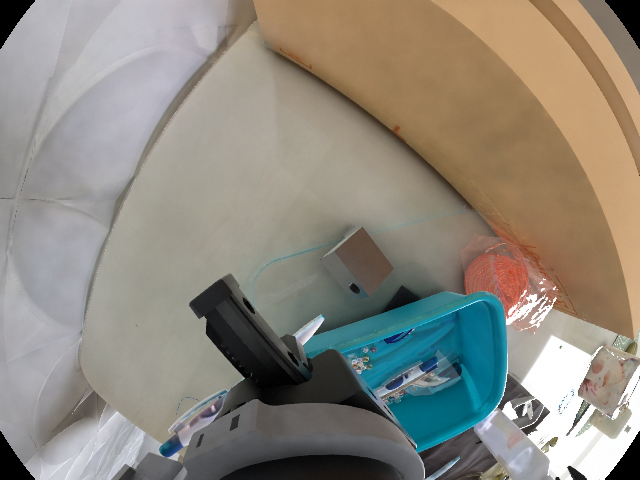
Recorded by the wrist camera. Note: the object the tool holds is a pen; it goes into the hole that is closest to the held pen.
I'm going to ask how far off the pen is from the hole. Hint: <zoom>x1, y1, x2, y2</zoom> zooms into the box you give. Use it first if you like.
<zoom>270, 260, 370, 360</zoom>
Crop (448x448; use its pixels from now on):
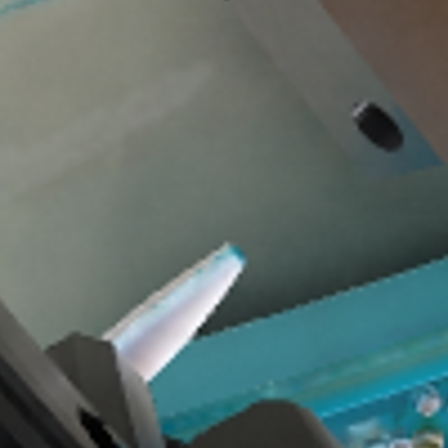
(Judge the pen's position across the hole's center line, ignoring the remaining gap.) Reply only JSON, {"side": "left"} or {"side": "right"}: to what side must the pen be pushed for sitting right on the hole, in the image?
{"side": "right"}
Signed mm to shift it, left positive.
-1.6 mm
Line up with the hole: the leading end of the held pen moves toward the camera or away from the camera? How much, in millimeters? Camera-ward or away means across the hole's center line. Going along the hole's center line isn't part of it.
Toward, 3.3 mm
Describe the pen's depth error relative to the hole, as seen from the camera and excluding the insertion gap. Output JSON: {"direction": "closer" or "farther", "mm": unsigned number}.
{"direction": "farther", "mm": 3.3}
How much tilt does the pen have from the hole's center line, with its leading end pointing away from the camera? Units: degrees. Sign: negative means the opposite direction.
-1.8
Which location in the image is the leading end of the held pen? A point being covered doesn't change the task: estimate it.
[238, 251]
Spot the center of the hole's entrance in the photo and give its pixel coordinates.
[377, 126]
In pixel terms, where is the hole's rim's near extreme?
[389, 115]
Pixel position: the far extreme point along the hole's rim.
[366, 138]
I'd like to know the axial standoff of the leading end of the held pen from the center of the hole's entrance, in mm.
29.8 mm
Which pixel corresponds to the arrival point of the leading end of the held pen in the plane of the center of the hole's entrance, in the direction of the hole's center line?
[363, 127]
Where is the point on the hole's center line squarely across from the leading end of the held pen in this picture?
[252, 253]
